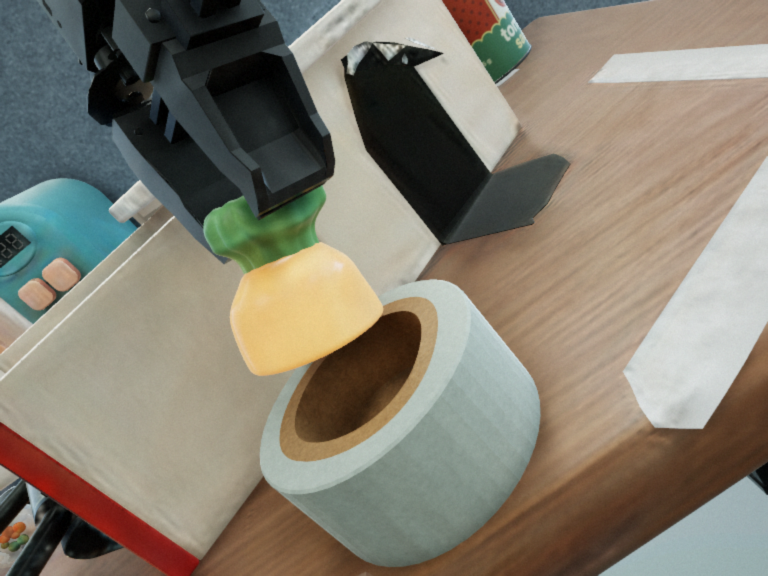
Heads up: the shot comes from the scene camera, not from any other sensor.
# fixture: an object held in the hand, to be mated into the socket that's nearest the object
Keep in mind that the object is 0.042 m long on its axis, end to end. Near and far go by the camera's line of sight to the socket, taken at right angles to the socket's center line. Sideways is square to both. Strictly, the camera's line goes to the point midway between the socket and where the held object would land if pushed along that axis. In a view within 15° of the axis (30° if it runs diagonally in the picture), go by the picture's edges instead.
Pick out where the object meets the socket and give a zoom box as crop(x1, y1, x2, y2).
crop(150, 140, 470, 460)
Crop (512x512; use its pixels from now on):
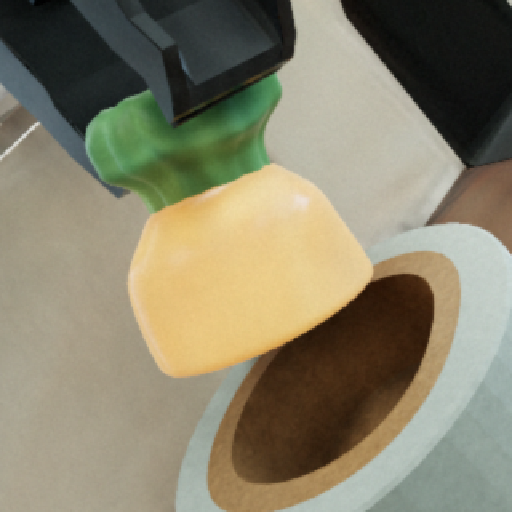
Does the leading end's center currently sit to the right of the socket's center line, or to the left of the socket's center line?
left
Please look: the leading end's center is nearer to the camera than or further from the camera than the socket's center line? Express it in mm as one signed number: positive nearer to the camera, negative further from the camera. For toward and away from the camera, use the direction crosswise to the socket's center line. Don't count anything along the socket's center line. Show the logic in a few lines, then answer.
Leading end at (272, 321), socket at (332, 372)
Gap along the axis ≈ 8.3 mm
Pushed straight in, it lands at (304, 353)
Its miss has a component of 32.8 px further from the camera
Scale that way ≈ 2.66 px/mm
Offset = 32.8 / 2.66 = 12.3 mm
Final answer: -12.3
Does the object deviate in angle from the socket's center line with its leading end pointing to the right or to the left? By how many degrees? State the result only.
left, 19 deg
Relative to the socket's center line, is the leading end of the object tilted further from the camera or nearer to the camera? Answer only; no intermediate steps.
nearer
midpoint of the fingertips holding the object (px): (190, 150)
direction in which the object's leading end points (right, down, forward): [0.41, 0.90, 0.17]
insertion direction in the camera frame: [0.61, 0.69, 0.38]
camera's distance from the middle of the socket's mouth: 14.6 cm
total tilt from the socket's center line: 21 deg
